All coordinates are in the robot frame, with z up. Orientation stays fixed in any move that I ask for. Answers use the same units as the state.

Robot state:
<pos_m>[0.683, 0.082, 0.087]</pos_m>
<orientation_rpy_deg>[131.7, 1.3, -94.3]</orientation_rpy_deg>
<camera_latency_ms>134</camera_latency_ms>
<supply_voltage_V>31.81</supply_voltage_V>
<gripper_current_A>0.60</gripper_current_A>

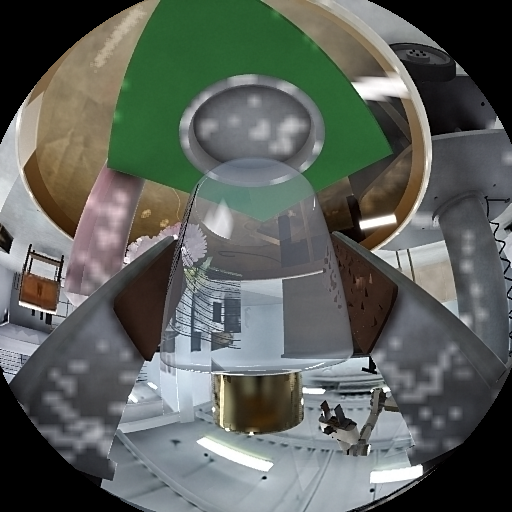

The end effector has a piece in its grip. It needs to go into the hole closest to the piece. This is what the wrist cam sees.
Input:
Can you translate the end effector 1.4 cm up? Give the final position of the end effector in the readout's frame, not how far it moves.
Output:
[0.683, 0.082, 0.101]
